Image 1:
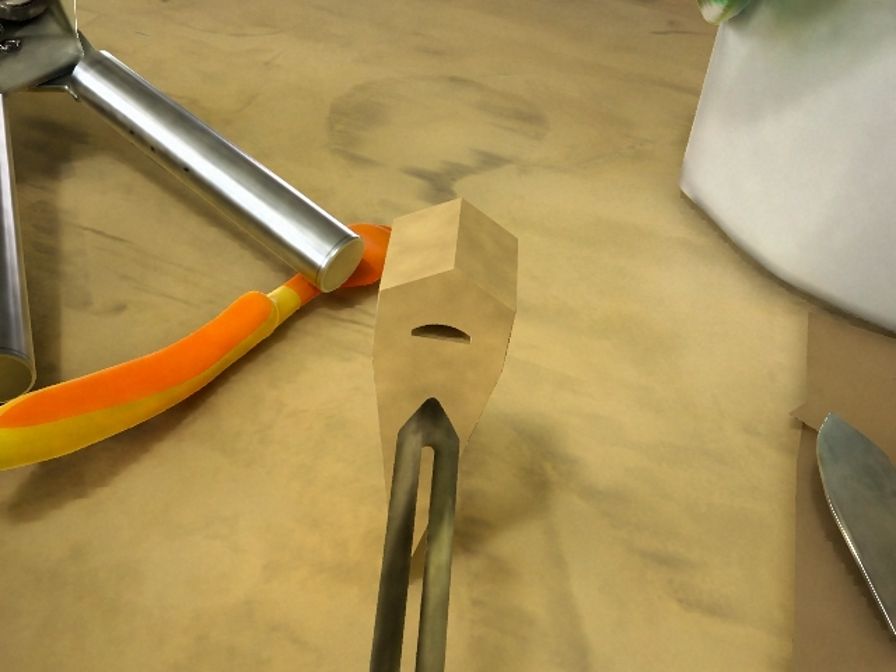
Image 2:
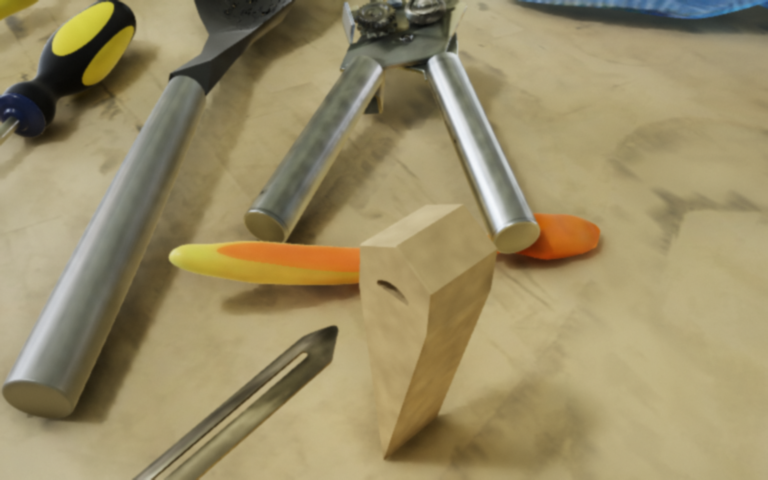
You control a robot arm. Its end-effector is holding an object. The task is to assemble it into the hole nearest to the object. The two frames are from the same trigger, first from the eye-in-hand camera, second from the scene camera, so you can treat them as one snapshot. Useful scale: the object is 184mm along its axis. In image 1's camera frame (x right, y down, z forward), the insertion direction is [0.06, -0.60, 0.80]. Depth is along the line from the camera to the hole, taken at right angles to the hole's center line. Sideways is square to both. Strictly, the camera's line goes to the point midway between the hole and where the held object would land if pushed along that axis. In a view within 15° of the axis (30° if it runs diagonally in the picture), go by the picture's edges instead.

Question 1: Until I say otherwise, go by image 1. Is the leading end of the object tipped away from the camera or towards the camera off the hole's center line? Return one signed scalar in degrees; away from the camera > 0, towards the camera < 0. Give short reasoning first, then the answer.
If it were straight, the object would be seen about 40° from end-on
It's seen about 53° from end-on
Its back end leans 53 - 40 = 13° away from the camera, so its leading end points towards the camera
So: -13
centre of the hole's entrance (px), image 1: x=442, y=332
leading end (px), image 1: x=433, y=398
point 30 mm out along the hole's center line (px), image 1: x=428, y=451
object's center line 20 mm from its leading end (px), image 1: x=420, y=506
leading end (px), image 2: x=337, y=327
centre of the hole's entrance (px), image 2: x=392, y=290
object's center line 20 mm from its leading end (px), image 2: x=270, y=386
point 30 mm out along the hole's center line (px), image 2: x=294, y=355
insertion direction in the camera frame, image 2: [0.71, -0.43, 0.55]
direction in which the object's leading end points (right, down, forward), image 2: [0.69, -0.59, 0.41]
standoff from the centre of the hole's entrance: 17.5 mm
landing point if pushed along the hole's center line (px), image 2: x=392, y=290
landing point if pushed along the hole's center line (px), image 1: x=440, y=333
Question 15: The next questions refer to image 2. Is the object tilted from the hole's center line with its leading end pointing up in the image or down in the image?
up
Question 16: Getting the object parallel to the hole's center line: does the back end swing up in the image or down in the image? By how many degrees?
8 degrees up
